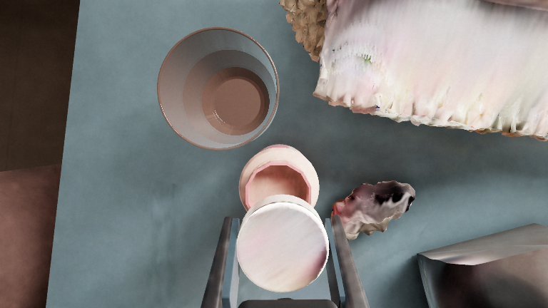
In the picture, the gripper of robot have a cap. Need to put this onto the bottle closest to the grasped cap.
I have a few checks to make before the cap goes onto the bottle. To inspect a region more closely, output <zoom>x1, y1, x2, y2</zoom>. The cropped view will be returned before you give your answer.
<zoom>160, 98, 370, 308</zoom>
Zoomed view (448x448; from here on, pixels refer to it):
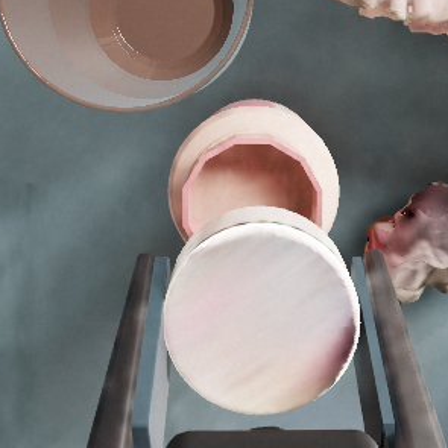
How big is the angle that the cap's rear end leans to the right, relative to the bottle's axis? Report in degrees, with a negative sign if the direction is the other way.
1.3
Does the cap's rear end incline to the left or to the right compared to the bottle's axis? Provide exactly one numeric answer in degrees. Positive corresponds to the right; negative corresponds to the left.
1.3
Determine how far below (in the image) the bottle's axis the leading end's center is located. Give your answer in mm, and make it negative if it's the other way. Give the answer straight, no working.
17.4
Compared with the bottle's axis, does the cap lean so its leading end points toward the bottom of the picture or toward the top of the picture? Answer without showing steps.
up
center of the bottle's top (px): [252, 207]
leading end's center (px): [259, 291]
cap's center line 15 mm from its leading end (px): [261, 316]
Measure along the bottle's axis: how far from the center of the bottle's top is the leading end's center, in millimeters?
Can't tell exactly from nearly end-on: roughly 8 to 27 mm. A side view would settle it.
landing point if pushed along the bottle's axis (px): [259, 278]
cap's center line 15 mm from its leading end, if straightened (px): [259, 311]
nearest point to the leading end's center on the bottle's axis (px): [252, 216]
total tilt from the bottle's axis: 4.2°
